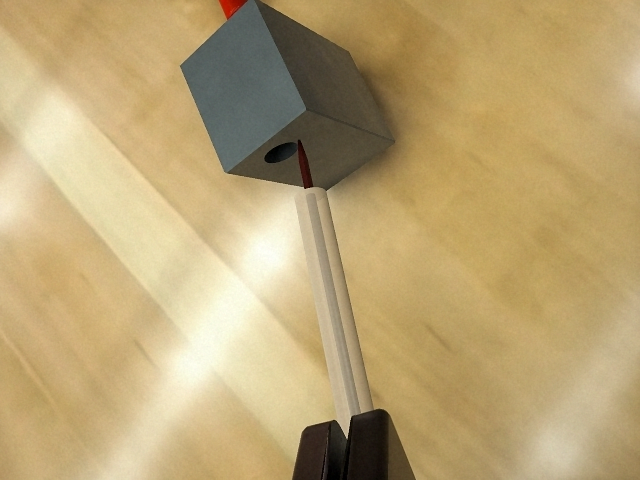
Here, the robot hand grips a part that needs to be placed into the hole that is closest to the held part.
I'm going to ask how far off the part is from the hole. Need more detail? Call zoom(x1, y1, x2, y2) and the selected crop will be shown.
zoom(220, 90, 370, 240)
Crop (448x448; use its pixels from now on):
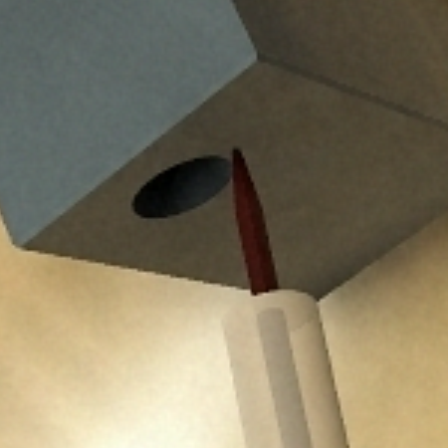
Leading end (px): x=236, y=150
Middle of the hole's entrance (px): x=183, y=188
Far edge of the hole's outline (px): x=193, y=208
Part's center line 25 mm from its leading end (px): x=290, y=413
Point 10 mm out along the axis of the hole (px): x=227, y=284
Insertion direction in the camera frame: [-0.40, -0.87, 0.28]
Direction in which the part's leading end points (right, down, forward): [-0.19, -0.90, 0.39]
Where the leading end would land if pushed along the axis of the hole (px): x=230, y=137
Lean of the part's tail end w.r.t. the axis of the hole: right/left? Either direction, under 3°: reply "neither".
Left
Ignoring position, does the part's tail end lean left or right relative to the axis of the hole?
Left
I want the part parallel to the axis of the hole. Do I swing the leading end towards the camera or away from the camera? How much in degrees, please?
Towards, 7°
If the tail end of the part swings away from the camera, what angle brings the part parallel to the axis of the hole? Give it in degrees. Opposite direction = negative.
+7
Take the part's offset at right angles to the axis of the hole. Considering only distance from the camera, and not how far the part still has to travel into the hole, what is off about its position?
It is too close to the camera
